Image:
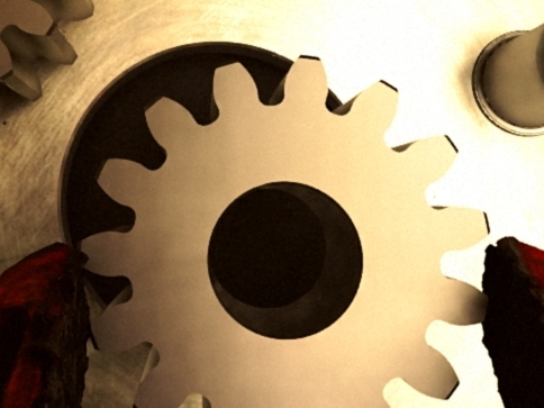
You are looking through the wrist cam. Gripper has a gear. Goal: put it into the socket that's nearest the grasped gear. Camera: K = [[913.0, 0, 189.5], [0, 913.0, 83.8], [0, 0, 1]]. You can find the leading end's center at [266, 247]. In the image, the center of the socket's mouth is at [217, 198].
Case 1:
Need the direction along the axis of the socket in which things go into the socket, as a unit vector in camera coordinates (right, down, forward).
[0.00, 0.14, 0.99]
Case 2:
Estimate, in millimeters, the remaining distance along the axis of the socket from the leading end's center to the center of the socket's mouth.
Can't tell exactly from nearly end-on: probably 18 to 34 mm. A look from the side would settle it.
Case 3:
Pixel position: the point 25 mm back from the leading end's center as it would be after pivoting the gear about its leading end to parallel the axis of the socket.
[286, 256]
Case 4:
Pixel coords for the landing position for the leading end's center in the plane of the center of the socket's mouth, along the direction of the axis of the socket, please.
[252, 241]
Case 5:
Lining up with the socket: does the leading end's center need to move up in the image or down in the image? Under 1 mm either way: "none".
Up
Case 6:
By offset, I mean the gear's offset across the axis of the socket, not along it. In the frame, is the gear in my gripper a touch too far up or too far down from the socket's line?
down
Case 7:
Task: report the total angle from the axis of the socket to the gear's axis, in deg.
1 degree
